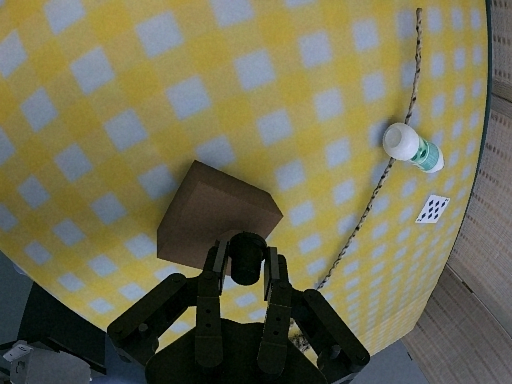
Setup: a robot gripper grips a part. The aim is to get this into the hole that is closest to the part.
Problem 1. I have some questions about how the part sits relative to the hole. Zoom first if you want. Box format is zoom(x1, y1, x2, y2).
zoom(190, 160, 310, 280)
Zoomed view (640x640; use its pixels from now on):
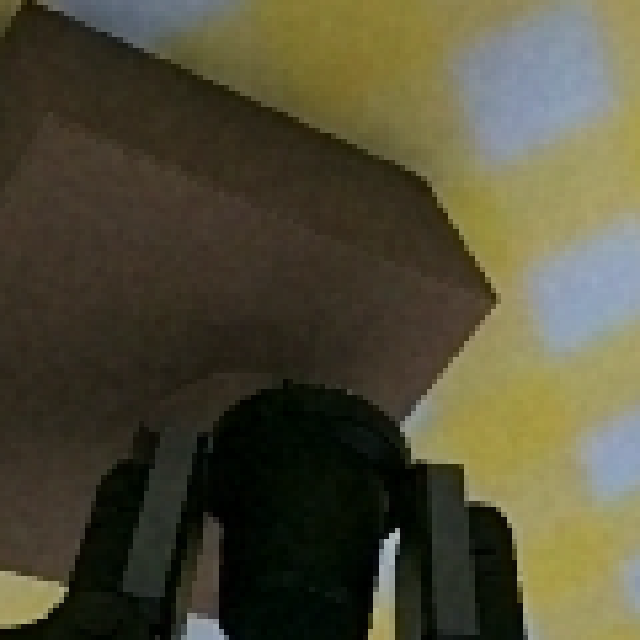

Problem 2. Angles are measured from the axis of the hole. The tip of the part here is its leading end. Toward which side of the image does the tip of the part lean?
Right

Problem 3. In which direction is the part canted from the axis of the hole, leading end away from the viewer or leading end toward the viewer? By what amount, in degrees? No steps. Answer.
6 deg away

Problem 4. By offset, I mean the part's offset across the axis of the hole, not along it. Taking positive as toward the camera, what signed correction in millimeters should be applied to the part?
-10.5 mm

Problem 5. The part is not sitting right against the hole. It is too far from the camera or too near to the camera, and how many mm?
Too near to the camera, by 10.5 mm.
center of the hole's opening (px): (227, 446)
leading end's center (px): (308, 460)
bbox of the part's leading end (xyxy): [204, 380, 413, 532]
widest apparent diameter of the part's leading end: 209 px
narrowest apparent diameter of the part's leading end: 151 px
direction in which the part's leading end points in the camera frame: [0.04, -0.51, 0.86]
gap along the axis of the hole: 18.9 mm
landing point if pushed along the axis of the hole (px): (276, 379)
